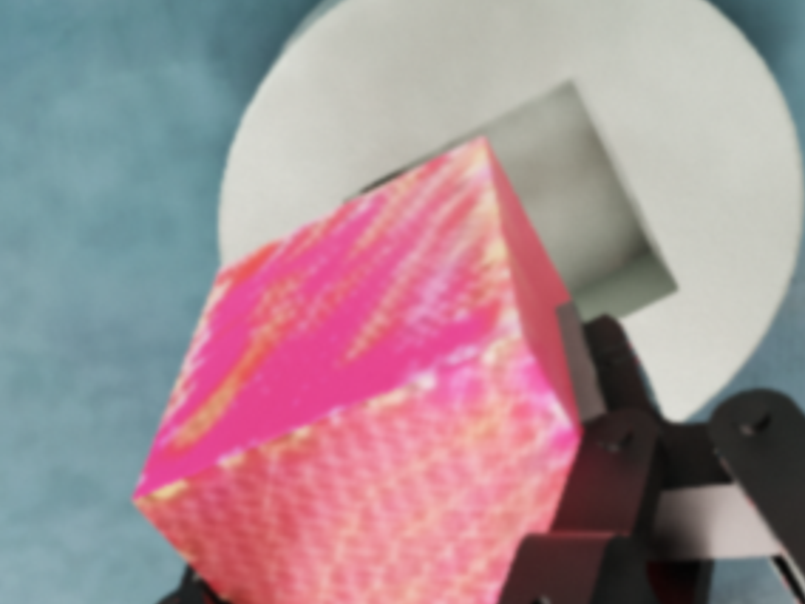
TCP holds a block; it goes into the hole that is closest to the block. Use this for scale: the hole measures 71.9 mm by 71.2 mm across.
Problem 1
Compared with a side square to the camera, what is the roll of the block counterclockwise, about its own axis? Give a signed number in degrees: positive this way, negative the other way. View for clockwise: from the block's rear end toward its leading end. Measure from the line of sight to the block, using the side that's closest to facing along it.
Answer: 27
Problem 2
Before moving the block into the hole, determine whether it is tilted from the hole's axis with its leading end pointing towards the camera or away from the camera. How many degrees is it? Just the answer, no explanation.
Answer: Towards, 4°
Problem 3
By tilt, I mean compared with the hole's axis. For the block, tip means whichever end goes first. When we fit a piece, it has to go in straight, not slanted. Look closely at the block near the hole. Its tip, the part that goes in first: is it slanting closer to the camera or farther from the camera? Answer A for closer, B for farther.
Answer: A
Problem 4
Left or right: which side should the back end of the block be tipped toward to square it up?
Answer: Right
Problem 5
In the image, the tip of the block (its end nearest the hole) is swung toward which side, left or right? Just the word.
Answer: right
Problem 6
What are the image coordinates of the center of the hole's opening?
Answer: [516, 246]
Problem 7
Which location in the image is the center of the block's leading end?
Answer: [419, 316]
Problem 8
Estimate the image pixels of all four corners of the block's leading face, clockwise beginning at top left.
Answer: [215, 266], [483, 132], [609, 361], [367, 466]
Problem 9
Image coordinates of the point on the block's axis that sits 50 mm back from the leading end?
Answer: [423, 474]
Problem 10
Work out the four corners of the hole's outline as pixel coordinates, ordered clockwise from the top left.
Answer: [337, 199], [578, 73], [682, 289], [461, 396]
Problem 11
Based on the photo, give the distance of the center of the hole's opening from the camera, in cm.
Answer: 23.3 cm
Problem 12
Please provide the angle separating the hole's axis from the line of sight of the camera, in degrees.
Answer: 27°
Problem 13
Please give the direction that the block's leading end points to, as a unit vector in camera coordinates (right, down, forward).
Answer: [-0.03, -0.43, 0.90]
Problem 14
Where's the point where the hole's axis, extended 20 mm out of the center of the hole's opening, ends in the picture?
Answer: [527, 280]
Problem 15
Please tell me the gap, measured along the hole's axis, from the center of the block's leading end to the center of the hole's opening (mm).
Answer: 34.2 mm
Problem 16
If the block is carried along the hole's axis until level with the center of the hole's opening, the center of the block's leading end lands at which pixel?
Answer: [415, 253]
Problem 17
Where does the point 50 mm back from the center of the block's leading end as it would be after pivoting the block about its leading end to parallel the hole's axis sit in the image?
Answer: [429, 456]
